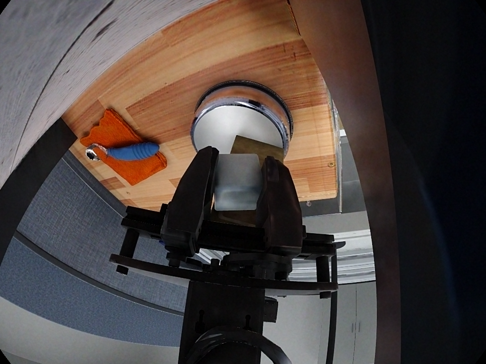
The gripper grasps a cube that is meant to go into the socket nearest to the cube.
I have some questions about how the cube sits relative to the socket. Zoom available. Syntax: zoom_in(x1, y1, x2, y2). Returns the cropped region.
zoom_in(160, 120, 290, 250)
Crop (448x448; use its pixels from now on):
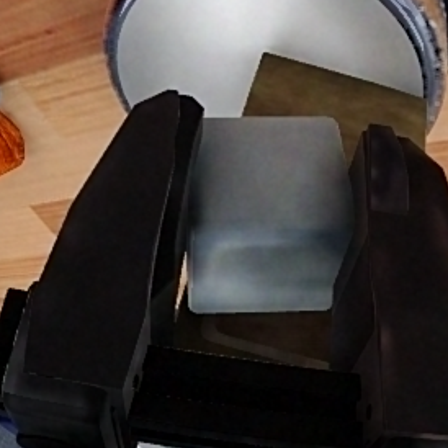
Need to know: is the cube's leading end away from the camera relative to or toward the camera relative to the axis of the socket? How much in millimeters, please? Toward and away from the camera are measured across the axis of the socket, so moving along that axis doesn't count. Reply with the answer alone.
away, 1 mm
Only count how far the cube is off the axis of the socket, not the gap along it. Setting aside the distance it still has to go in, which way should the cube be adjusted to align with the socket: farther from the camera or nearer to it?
Nearer
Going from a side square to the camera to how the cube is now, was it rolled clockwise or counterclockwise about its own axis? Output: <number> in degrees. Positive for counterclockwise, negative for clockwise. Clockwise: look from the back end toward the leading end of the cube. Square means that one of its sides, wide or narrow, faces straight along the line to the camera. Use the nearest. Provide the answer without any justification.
+12.6
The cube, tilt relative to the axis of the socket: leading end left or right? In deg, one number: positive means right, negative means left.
+5.0
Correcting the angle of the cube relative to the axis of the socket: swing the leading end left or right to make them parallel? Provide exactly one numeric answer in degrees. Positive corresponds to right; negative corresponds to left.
-5.0
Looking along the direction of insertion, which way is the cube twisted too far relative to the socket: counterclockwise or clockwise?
counterclockwise
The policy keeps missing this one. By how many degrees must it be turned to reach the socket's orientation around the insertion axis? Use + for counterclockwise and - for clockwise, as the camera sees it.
-17.1°
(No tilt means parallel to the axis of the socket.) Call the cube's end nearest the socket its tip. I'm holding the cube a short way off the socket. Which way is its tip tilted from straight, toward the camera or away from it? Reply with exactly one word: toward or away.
away
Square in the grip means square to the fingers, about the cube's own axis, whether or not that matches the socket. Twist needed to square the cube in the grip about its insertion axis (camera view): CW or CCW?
CW
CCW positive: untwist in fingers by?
-10.8°
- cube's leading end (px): (254, 257)
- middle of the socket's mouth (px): (303, 289)
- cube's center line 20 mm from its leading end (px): (266, 186)
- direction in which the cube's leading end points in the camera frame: [-0.13, 0.60, 0.79]
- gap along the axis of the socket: 2 mm
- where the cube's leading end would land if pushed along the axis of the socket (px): (252, 264)
